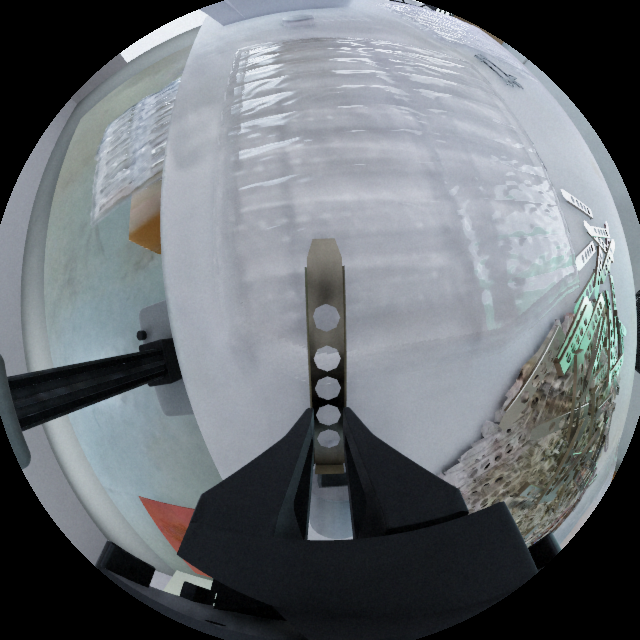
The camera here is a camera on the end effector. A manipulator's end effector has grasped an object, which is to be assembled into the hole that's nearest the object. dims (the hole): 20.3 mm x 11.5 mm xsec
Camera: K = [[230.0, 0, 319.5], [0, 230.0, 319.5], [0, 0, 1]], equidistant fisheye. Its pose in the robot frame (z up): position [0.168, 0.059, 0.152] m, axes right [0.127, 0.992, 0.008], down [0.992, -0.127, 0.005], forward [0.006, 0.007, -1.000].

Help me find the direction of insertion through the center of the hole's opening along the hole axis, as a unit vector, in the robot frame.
[1.00, -0.09, 0.00]
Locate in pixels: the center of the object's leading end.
(329, 469)
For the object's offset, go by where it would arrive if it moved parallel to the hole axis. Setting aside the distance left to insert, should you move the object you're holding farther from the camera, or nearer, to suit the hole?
Nearer
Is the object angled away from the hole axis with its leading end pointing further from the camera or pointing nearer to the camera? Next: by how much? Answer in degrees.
Further, 7 deg
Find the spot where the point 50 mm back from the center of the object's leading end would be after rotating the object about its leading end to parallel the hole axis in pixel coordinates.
(326, 386)
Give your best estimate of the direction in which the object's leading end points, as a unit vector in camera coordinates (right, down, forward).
[0.03, 0.99, 0.13]
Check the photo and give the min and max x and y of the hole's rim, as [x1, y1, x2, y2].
[320, 472, 358, 486]
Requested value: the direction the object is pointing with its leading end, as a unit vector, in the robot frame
[0.99, -0.09, -0.13]
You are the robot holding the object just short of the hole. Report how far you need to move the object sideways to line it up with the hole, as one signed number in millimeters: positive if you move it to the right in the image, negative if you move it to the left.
+5.0 mm
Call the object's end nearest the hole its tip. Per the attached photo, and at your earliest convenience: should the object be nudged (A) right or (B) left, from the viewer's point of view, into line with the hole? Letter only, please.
A
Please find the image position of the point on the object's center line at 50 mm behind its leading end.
(328, 391)
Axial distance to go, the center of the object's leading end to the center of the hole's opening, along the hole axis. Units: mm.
5.7 mm
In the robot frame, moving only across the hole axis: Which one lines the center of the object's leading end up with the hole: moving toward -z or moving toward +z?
+z
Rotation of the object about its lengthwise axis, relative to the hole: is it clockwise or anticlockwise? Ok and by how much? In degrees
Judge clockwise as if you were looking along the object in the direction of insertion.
Clockwise, 2 deg
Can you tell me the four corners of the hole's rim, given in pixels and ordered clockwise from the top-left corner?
(320, 474), (355, 472), (358, 484), (320, 486)
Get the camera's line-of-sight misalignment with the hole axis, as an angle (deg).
50 deg
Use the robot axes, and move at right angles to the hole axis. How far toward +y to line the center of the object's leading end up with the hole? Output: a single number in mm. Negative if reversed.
4.8
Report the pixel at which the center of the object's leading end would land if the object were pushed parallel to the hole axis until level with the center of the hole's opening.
(329, 476)
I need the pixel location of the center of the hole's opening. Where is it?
(338, 479)
